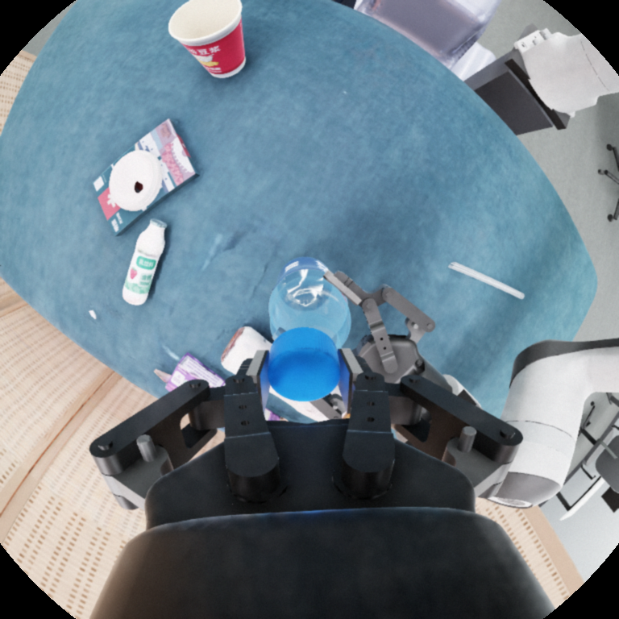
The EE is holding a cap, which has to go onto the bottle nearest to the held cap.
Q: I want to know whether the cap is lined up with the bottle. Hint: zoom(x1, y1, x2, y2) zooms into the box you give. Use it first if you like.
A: zoom(220, 290, 370, 440)
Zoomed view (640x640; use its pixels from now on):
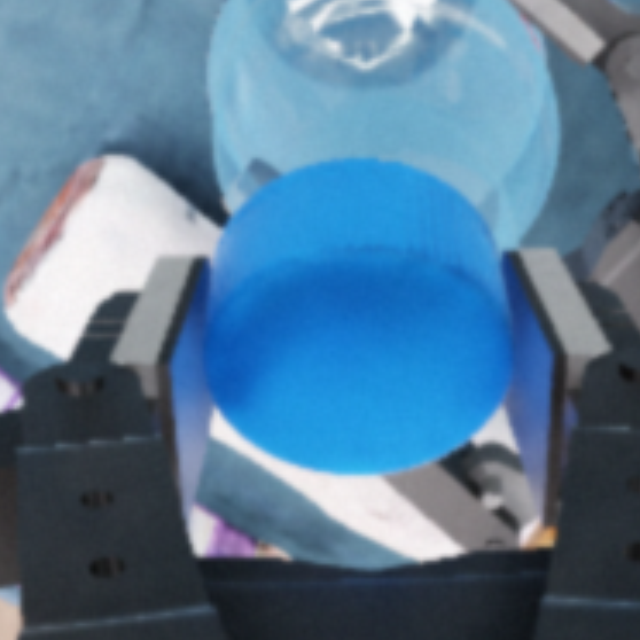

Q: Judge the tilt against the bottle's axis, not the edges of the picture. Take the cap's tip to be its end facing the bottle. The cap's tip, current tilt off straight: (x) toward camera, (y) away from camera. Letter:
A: x
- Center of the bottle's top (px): (404, 260)
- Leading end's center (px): (356, 279)
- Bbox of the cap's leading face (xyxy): [212, 157, 499, 384]
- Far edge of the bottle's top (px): (414, 357)
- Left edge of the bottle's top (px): (288, 272)
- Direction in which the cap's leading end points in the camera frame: [-0.04, -0.47, 0.88]
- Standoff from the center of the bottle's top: 5.6 mm
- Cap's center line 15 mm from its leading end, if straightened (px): (360, 335)
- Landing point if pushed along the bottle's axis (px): (355, 260)
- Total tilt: 9°
